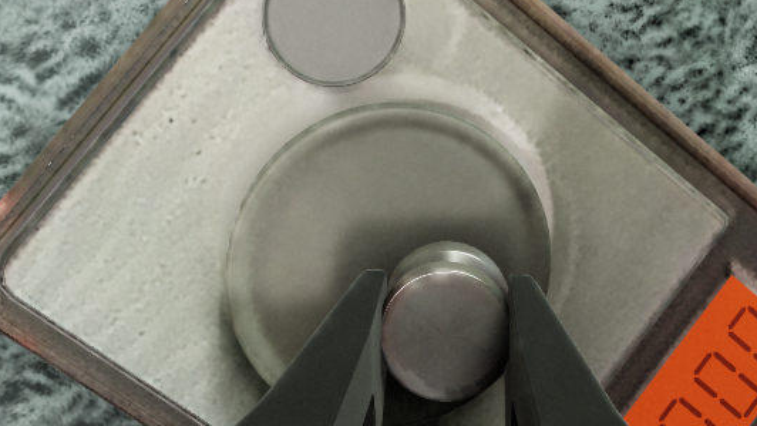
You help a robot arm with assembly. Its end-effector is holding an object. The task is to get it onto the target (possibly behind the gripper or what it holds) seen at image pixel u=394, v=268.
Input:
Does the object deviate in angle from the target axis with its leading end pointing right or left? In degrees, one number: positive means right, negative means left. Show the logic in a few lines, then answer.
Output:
Leading end at (447, 300)
10 mm back along its center line: (445, 333)
If it were straight, that would be at (461, 334)
The difference has a component of 15.5 px left
At about 8.12 px/mm, that's 15.5 / 8.12 = 1.9 mm
Its tail end leans asin(1.9 / 10) = 11° that way, so its leading end points right
Answer: 11

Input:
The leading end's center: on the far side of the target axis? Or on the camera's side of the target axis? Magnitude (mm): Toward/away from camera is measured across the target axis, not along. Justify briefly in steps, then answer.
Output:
Leading end at (447, 300), target at (394, 268)
Gap along the axis ≈ 3.5 mm
Pushed straight on, it lands at (443, 290)
Its miss has a component of 39.4 px away from the camera
Scale that way ≈ 6.83 px/mm
Offset = 39.4 / 6.83 = 5.8 mm
Answer: far side, 5.8 mm

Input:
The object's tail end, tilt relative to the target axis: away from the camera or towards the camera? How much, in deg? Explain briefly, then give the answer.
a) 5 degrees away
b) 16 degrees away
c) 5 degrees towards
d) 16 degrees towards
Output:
Leading end at (447, 300)
10 mm back along its center line: (445, 333)
If it were straight, that would be at (461, 334)
The difference has a component of 6.6 px towards the camera
At about 7.62 px/mm, that's 6.6 / 7.62 = 0.9 mm
Its tail end leans asin(0.9 / 10) = 5° that way, so its leading end points away from the camera
Answer: c

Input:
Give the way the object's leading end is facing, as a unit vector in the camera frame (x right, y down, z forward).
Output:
[0.02, -0.05, 1.00]

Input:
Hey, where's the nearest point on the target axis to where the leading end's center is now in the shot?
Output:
(397, 278)
